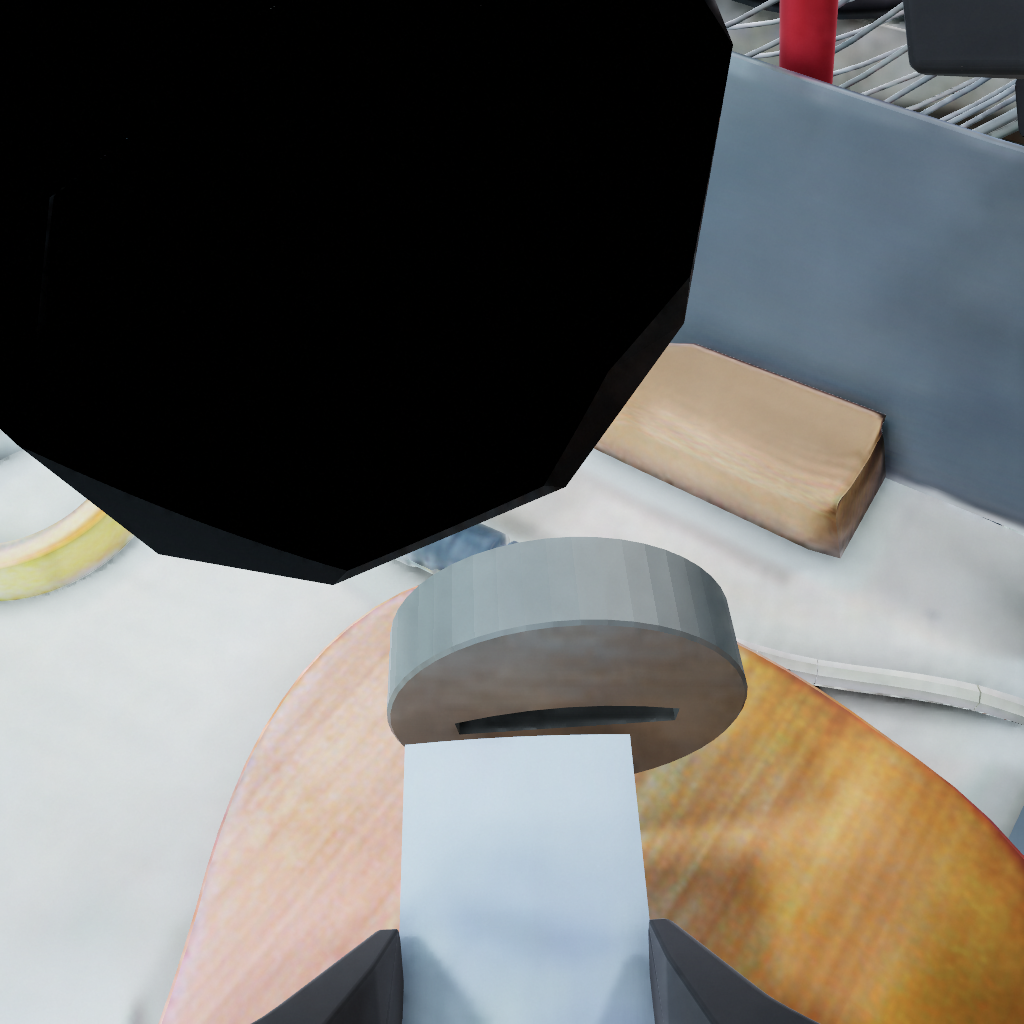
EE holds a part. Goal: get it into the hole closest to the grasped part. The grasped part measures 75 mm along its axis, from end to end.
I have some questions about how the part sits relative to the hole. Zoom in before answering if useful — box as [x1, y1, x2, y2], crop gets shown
[220, 380, 830, 990]
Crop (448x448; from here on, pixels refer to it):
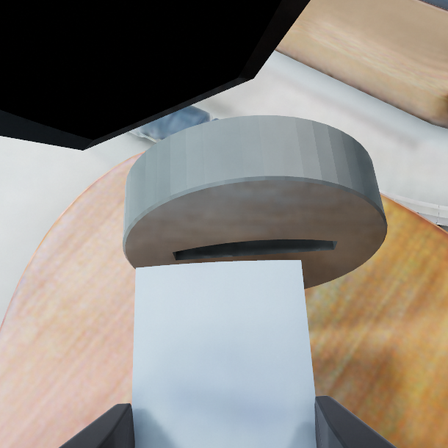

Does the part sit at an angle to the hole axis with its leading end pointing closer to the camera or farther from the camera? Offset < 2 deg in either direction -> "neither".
Closer

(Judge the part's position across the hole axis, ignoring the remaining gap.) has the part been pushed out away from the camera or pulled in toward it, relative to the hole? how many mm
pulled in toward the camera, 13 mm

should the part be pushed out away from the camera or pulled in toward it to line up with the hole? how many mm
pushed out away from the camera, 13 mm

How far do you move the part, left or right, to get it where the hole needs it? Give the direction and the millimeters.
8 mm right

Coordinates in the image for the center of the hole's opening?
[255, 247]

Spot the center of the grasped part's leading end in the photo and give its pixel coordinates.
[218, 264]

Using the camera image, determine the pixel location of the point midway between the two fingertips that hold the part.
[224, 432]

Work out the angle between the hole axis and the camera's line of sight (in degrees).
65

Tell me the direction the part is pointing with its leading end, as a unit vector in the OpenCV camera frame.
[-0.03, -0.86, 0.50]

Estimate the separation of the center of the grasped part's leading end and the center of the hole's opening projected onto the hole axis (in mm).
9

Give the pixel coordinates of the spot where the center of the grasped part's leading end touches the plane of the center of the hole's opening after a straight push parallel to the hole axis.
[216, 224]

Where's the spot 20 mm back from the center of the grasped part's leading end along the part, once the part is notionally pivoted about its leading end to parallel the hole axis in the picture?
[223, 364]
